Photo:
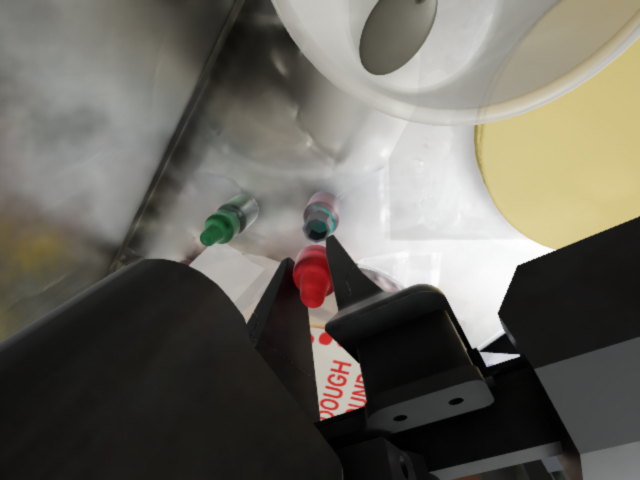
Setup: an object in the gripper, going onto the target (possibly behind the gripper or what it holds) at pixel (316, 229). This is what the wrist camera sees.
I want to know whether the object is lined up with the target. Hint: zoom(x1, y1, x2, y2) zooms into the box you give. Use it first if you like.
zoom(260, 160, 420, 320)
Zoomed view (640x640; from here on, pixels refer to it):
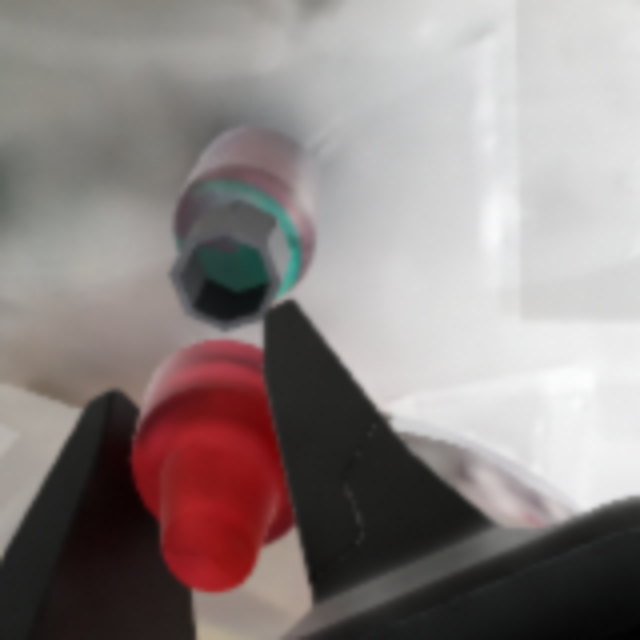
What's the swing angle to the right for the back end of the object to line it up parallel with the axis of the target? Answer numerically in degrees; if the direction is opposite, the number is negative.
-2
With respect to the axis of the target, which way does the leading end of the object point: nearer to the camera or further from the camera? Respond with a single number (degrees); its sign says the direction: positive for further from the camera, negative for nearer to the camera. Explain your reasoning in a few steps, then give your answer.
Leading end at (231, 414)
30 mm back along its center line: (201, 542)
If it were straight, that would be at (186, 547)
The difference has a component of 9.8 px nearer to the camera
At about 8.26 px/mm, that's 9.8 / 8.26 = 1.2 mm
Its back end leans asin(1.2 / 30) = 2° that way, so its leading end points further from the camera
=> 2
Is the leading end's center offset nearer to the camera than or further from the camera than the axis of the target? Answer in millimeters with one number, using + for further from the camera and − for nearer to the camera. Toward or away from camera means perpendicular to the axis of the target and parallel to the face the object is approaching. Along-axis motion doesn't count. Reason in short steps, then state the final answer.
Leading end at (231, 414), target at (225, 279)
Gap along the axis ≈ 34.7 mm
Pushed straight on, it lands at (266, 310)
Its miss has a component of 13.0 px further from the camera
Scale that way ≈ 6.14 px/mm
Offset = 13.0 / 6.14 = 2.1 mm
=> 2.1
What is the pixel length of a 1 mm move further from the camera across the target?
6.2
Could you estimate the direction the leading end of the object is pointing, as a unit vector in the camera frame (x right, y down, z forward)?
[0.10, -0.36, 0.93]
